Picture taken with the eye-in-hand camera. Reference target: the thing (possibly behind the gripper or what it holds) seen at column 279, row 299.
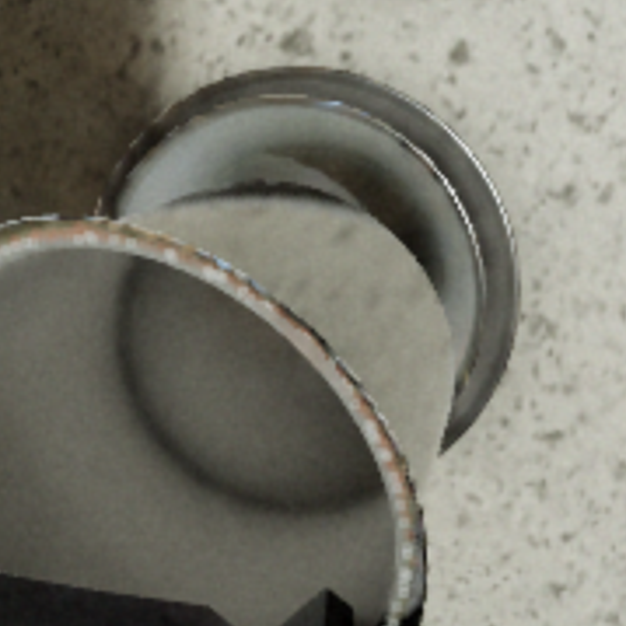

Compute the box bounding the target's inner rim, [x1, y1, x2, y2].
[101, 104, 477, 480]

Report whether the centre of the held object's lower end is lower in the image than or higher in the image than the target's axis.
lower

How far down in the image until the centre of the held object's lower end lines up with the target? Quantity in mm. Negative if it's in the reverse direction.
-10.2

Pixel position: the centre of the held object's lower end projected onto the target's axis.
(260, 315)

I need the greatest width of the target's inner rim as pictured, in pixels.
383

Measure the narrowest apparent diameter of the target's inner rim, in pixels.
366

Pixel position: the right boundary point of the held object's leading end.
(453, 371)

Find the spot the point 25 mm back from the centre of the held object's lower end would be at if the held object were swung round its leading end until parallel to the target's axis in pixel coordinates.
(249, 383)

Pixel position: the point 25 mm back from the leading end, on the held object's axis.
(236, 396)

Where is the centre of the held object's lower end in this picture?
(275, 356)

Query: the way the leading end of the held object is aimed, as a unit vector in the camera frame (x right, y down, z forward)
[0.33, -0.14, 0.93]

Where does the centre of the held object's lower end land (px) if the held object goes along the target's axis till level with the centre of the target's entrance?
(293, 336)

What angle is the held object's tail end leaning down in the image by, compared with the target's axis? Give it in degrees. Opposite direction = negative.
8

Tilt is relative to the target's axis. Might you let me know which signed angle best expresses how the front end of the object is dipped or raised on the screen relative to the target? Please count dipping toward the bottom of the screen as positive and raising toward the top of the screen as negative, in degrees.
-8°

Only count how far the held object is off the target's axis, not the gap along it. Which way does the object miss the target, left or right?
right

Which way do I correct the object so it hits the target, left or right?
left

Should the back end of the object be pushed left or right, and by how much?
Right, 7°

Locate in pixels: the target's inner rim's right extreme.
(477, 304)
